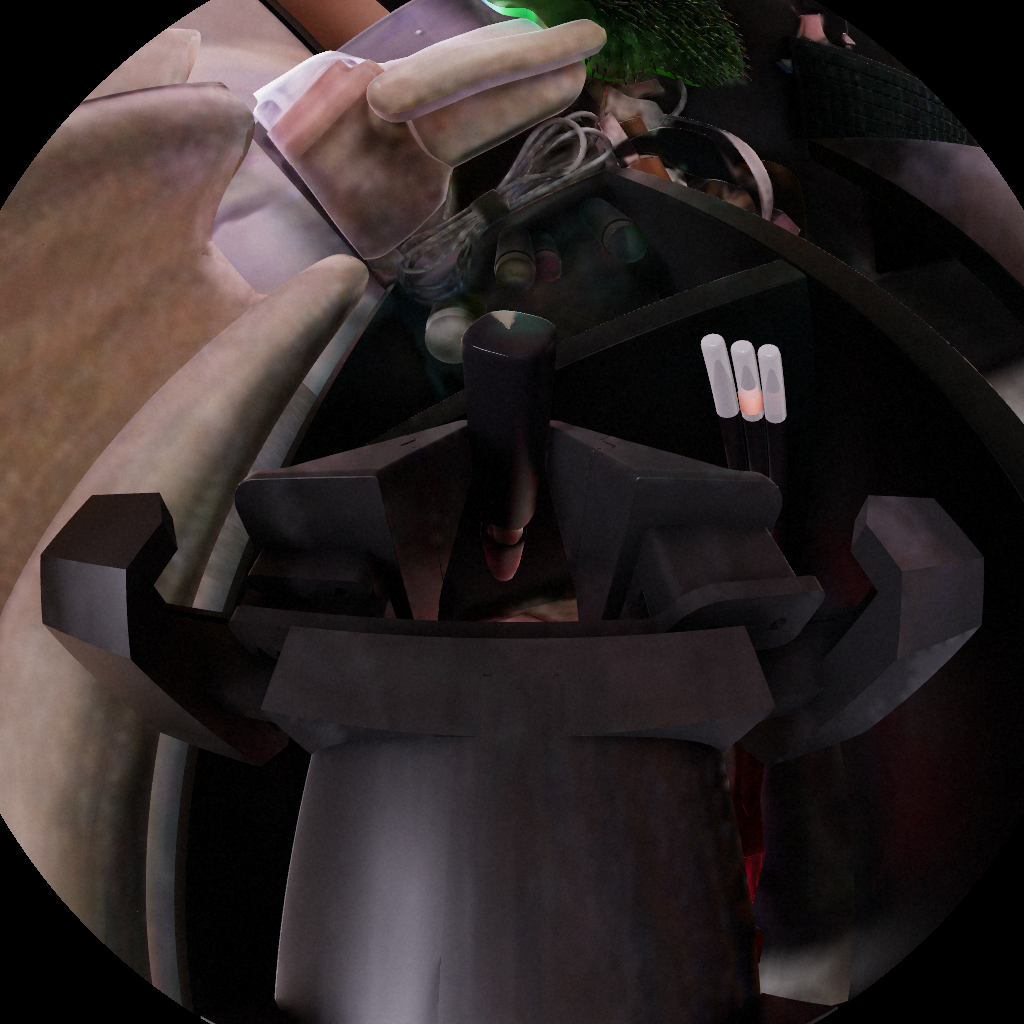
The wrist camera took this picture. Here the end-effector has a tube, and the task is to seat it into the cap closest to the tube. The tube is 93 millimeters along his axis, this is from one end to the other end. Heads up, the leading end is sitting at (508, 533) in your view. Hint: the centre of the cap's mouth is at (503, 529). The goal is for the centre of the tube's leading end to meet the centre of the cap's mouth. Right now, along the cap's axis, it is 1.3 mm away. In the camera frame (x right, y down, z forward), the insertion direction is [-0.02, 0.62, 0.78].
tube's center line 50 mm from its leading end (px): (508, 450)
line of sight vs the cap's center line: 36 degrees
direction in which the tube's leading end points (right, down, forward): [-0.01, 0.55, 0.84]
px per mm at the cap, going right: 2.4
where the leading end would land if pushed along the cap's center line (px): (508, 535)
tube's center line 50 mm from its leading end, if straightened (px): (511, 439)
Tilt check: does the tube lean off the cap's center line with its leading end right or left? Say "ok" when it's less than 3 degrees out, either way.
ok
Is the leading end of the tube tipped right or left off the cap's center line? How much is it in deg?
right, 1 degree
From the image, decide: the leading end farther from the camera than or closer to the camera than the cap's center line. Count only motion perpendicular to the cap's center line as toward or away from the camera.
closer
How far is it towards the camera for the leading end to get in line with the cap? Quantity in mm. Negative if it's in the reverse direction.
-3.1
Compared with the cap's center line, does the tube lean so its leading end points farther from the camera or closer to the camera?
farther
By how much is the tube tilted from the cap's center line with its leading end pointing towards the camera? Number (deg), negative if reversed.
-6
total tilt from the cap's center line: 6 degrees
